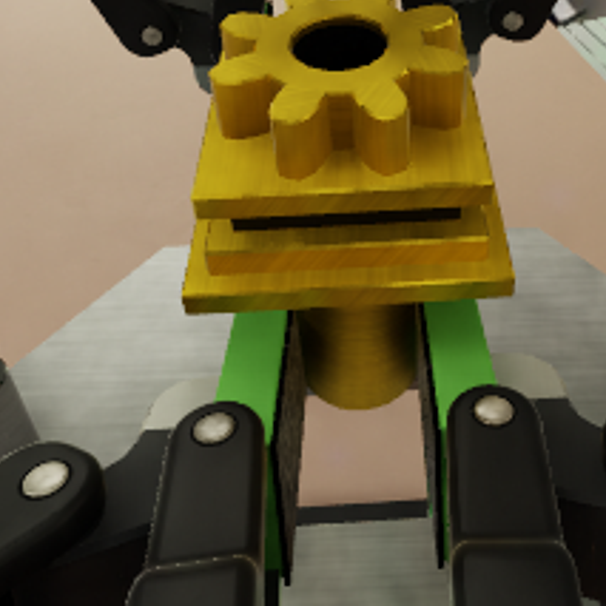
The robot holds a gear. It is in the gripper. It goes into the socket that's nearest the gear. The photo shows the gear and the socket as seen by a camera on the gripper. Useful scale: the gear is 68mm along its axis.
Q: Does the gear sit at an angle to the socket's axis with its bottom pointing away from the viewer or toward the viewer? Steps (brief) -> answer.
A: Bottom at [360, 353]
50 mm back along its center line: [346, 145]
If it were straight, that would be at [344, 135]
The difference has a component of 9.7 px toward the viewer
At about 4.37 px/mm, that's 9.7 / 4.37 = 2.2 mm
Its tail end leans asin(2.2 / 50) = 3° that way, so its bottom points away from the viewer
So: Away

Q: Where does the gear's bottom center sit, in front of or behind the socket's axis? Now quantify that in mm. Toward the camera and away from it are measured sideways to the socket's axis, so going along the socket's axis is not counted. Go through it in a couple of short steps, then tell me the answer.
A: Bottom at [360, 353], socket at [353, 432]
Gap along the axis ≈ 34.1 mm
Pushed straight in, it lands at [368, 460]
Its miss has a component of 30.2 px toward the viewer
Scale that way ≈ 4.6 px/mm
Offset = 30.2 / 4.6 = 6.6 mm
So: In front, 6.6 mm
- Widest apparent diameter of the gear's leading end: 123 px
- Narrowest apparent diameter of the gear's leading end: 107 px
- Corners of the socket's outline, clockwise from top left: [272, 361], [432, 352], [448, 515], [256, 528]
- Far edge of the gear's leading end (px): [356, 303]
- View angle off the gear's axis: 34 deg
